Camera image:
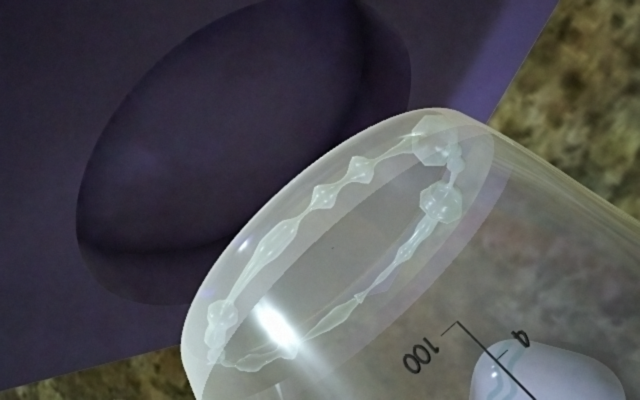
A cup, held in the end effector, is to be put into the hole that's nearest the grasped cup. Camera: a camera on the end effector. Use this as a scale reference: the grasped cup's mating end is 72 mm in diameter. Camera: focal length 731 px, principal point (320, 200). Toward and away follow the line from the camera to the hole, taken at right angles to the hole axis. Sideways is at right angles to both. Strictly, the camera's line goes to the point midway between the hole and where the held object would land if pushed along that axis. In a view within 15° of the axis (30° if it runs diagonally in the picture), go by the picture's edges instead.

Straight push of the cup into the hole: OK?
Not yet. Tilt the cup's back end 9° to the near side, pivoting on its leading end. Shift the cup 4.7 mm to the near side. Then slide it straight in.
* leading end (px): (327, 240)
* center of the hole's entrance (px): (261, 168)
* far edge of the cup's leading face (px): (359, 277)
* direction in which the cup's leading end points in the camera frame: [-0.63, -0.68, 0.39]
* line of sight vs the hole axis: 53°
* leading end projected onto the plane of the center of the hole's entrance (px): (272, 177)
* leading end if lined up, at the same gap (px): (316, 231)
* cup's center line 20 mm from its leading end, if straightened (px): (394, 317)
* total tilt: 9°
